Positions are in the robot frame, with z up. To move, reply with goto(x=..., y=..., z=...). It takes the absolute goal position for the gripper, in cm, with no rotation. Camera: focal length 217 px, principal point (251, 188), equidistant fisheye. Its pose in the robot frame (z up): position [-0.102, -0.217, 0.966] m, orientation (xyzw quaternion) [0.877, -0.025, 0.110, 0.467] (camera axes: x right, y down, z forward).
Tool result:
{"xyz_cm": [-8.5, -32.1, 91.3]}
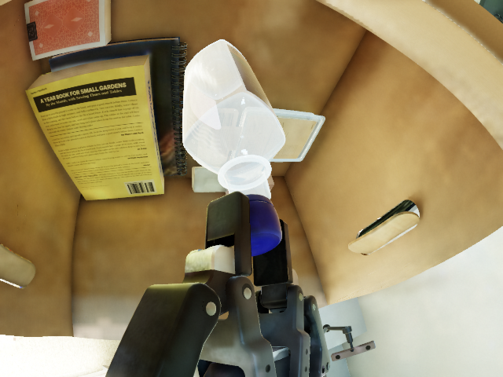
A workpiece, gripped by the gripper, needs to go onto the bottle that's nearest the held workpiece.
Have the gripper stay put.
goto(x=-8.5, y=-32.1, z=91.3)
